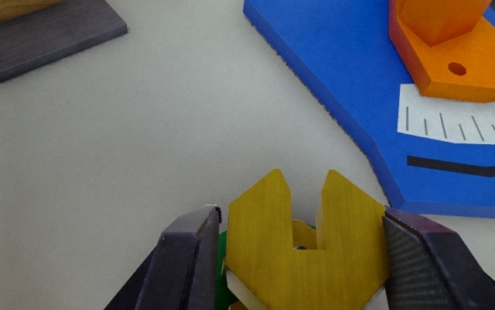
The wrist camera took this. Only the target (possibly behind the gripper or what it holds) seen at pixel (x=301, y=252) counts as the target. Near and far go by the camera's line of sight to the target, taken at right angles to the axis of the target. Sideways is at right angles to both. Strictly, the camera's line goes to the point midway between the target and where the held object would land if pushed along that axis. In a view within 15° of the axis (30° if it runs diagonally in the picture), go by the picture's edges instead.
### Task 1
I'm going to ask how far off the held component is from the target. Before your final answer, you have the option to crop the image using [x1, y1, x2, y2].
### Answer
[170, 60, 420, 310]
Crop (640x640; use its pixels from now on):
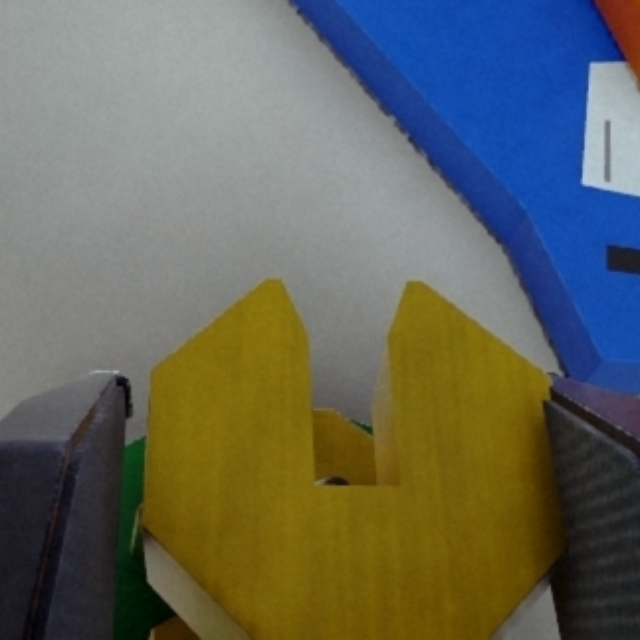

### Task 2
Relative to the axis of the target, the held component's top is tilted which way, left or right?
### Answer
Left

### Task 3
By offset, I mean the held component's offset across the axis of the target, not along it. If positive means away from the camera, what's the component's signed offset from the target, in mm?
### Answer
-4 mm

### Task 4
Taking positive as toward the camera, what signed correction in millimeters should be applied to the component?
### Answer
-4 mm

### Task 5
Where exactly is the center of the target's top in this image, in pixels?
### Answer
[335, 493]

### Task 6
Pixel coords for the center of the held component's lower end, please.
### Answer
[341, 511]

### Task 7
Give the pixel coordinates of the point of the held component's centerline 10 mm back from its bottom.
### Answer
[351, 462]

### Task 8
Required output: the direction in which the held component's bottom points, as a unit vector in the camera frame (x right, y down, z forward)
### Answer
[0.01, 0.61, 0.79]

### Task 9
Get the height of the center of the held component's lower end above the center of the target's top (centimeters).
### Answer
0.5

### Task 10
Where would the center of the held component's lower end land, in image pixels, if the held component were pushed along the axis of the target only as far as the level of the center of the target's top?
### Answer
[331, 528]

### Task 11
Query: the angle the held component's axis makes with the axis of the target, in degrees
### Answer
7
